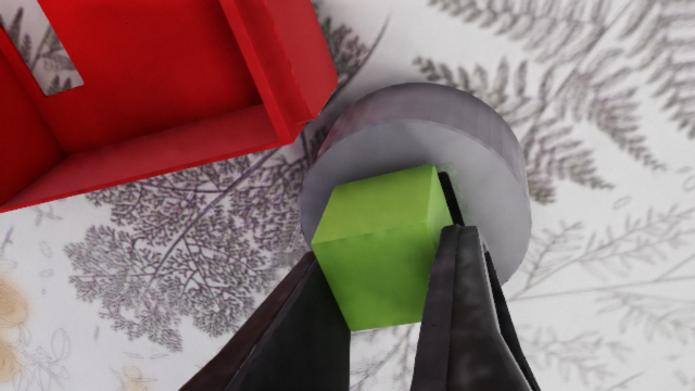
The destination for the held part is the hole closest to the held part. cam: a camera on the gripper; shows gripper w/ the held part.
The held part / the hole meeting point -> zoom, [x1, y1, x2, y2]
[280, 80, 550, 350]
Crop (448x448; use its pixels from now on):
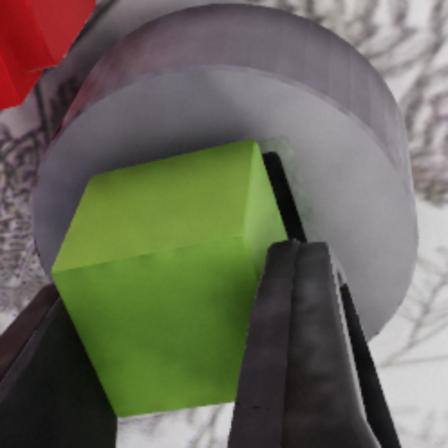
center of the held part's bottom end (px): (196, 227)
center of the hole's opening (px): (216, 244)
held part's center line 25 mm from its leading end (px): (174, 335)
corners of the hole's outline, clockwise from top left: (104, 189), (277, 150), (326, 299), (162, 325)
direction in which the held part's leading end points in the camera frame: [0.19, -0.51, 0.84]
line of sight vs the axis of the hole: 35 degrees
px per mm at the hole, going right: 6.8

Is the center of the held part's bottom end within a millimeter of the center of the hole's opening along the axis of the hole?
yes
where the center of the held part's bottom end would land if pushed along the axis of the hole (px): (197, 225)

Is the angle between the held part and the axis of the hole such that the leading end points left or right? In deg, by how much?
left, 1 degree

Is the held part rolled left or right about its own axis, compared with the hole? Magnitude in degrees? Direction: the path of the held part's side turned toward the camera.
right, 1 degree

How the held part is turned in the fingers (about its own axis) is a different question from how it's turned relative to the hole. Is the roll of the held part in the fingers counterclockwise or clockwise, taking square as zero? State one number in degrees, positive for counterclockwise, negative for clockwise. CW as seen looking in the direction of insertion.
+1

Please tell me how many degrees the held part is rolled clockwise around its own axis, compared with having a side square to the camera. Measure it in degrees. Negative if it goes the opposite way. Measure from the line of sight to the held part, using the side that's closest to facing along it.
-27

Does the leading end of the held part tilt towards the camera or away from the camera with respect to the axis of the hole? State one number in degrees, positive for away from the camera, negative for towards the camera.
+1

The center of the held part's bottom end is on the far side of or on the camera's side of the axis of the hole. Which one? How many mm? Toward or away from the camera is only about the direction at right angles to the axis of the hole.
camera's side, 3 mm

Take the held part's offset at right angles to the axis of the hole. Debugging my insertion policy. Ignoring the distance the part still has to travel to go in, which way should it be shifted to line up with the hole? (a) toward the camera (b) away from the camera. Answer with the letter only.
b
